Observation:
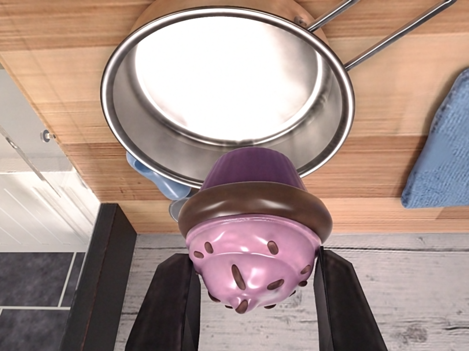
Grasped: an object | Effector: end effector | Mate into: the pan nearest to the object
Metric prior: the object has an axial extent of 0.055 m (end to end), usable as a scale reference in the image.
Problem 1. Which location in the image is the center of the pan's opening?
(224, 123)
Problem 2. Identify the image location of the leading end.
(252, 168)
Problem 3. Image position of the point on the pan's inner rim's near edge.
(223, 17)
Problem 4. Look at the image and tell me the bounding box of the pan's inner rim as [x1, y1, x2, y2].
[110, 18, 342, 186]
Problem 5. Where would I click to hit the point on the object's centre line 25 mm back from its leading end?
(253, 228)
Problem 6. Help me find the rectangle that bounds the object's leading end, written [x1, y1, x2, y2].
[212, 144, 293, 188]
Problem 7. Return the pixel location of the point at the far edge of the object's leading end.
(250, 188)
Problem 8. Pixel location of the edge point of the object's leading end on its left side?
(212, 167)
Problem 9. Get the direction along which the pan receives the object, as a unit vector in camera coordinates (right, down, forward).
[0.03, -0.81, 0.58]
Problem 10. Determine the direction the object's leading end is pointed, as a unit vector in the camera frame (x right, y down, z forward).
[0.02, -0.84, 0.54]
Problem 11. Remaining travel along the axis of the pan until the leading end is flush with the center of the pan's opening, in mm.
18.3 mm
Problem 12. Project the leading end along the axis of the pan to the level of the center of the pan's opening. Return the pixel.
(253, 132)
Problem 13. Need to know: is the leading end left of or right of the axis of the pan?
Right
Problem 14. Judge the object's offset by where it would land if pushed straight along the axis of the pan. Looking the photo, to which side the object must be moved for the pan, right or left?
Left
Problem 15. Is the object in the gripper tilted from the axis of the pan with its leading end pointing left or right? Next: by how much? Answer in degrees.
1 degree left
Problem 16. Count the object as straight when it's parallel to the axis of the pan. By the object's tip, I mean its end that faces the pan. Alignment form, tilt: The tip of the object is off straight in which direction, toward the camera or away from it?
The tip is off straight by 3° toward the camera.
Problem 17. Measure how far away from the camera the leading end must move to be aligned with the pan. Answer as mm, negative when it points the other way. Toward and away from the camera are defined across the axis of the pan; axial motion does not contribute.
-4.7
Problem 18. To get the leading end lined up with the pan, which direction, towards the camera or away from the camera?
Towards
